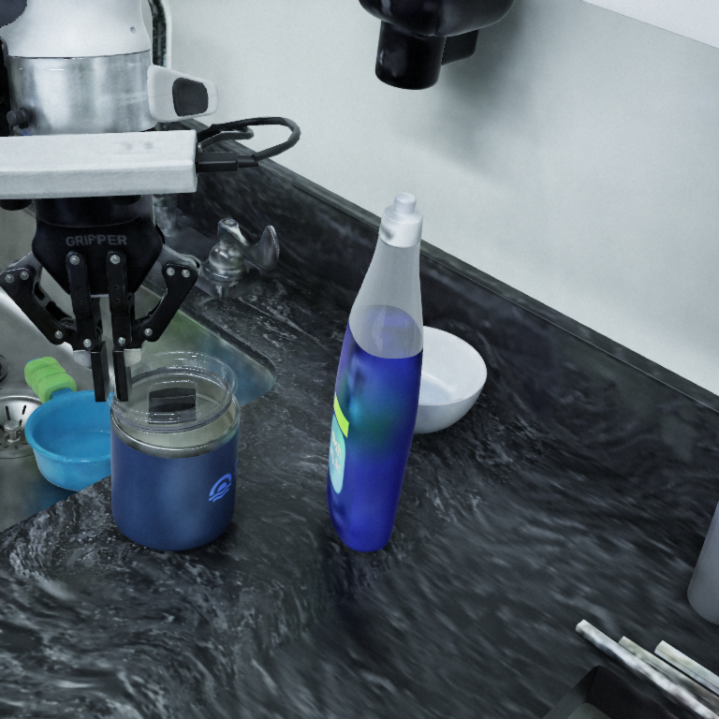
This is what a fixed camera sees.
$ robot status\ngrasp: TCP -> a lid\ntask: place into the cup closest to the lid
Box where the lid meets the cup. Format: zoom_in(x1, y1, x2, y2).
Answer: zoom_in(70, 320, 290, 540)
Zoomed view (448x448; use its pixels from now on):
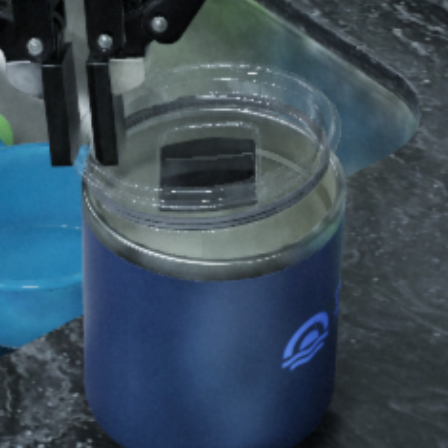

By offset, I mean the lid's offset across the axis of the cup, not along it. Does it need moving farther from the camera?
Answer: Yes.

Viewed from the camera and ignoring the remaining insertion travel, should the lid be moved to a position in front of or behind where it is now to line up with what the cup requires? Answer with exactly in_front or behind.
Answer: behind

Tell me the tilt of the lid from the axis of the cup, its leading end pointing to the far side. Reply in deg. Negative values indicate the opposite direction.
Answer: -5

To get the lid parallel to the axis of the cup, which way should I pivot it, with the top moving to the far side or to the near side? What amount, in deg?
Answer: 5° to the near side

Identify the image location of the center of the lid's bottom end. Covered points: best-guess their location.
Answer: x=210, y=170

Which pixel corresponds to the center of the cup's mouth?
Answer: x=215, y=179

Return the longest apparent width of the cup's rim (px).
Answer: 246

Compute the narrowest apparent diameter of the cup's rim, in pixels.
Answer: 149

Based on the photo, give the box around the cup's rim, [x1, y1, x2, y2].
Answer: [91, 108, 336, 257]

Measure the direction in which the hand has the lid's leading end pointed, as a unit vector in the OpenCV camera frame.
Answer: [0.00, 0.86, 0.50]

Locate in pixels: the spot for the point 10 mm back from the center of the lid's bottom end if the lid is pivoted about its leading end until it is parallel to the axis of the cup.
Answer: x=210, y=147

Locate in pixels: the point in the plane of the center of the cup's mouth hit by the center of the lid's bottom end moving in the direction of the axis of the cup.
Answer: x=209, y=186
